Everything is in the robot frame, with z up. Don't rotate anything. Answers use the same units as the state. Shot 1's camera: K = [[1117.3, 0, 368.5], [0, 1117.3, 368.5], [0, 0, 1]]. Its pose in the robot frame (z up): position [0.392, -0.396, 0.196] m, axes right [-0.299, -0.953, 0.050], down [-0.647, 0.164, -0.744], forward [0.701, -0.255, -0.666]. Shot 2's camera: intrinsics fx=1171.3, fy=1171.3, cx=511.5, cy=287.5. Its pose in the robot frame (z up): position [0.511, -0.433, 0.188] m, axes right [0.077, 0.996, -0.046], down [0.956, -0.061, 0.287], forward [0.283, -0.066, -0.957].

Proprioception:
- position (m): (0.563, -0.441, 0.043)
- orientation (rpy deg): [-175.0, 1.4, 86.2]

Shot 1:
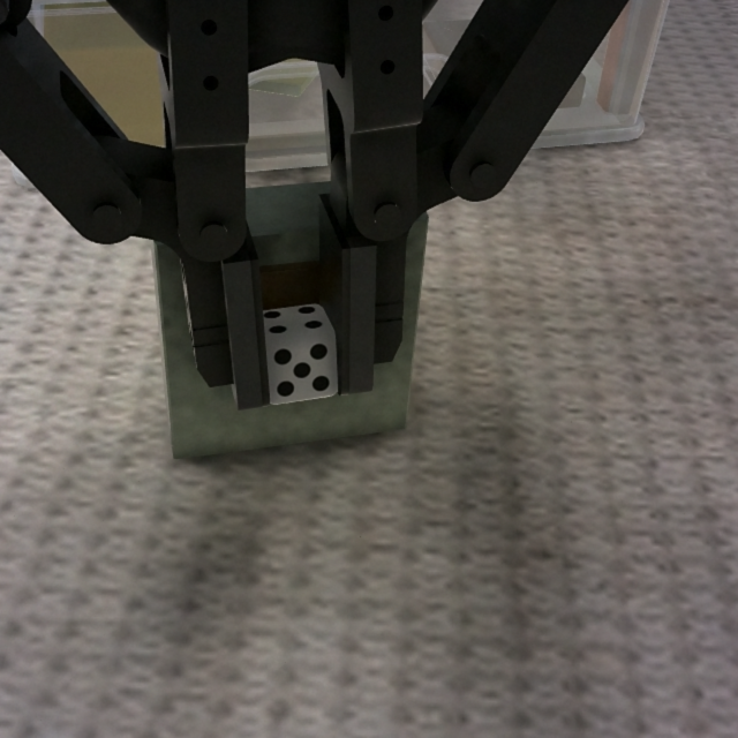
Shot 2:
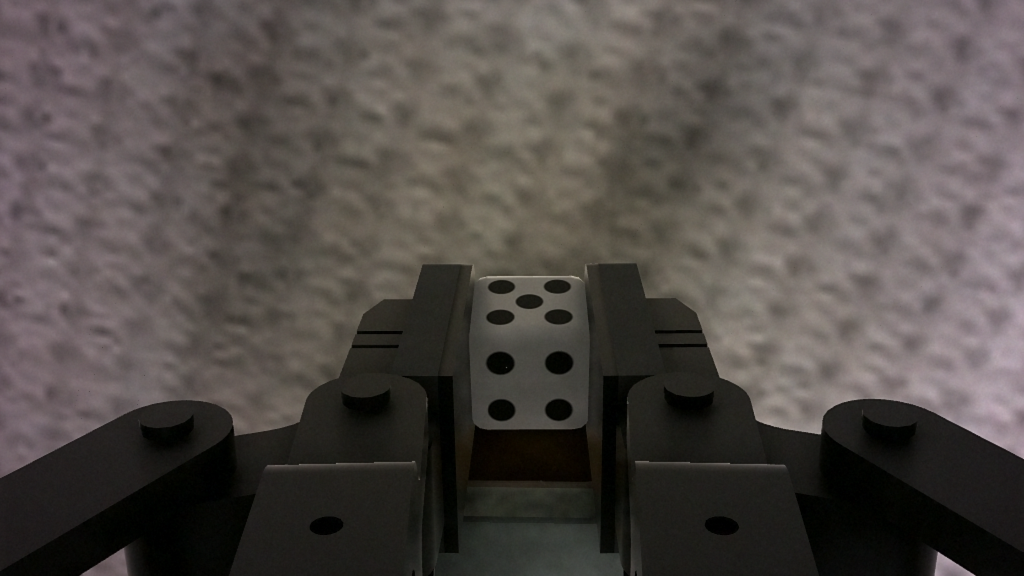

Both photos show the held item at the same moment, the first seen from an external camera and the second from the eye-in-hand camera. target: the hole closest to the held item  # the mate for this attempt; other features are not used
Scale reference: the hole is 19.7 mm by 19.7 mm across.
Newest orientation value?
[-175.0, 1.4, 86.2]
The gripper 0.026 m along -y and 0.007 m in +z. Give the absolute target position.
(0.563, -0.467, 0.050)
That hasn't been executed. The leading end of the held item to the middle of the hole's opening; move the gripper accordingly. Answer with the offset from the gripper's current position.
(0.005, -0.001, 0.004)
